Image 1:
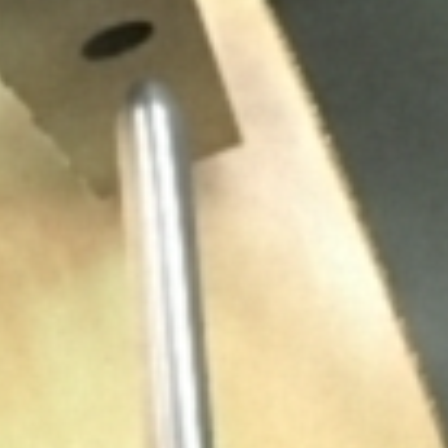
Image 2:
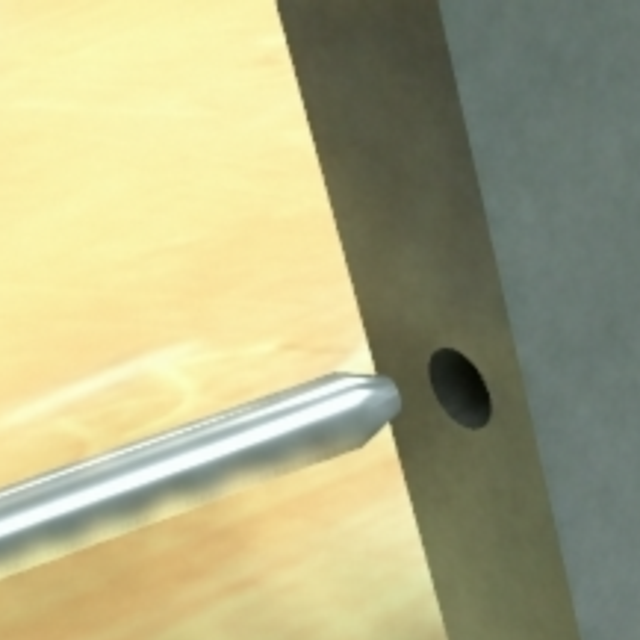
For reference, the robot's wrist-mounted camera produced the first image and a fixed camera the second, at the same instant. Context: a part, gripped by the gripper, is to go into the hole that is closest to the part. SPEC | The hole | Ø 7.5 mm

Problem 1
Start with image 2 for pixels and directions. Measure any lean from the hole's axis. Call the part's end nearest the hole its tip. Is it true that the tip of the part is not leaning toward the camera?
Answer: No
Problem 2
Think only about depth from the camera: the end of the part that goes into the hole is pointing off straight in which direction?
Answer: Toward the camera
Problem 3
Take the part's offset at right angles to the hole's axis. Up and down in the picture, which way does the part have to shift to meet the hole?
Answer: Down
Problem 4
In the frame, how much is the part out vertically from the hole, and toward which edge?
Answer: 2.3 mm, toward the top edge
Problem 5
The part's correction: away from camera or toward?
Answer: Away from the camera.
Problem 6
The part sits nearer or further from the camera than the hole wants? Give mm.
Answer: Nearer, 1.9 mm.
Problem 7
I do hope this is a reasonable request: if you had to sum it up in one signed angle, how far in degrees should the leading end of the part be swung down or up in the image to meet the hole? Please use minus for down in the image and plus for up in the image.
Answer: +10°
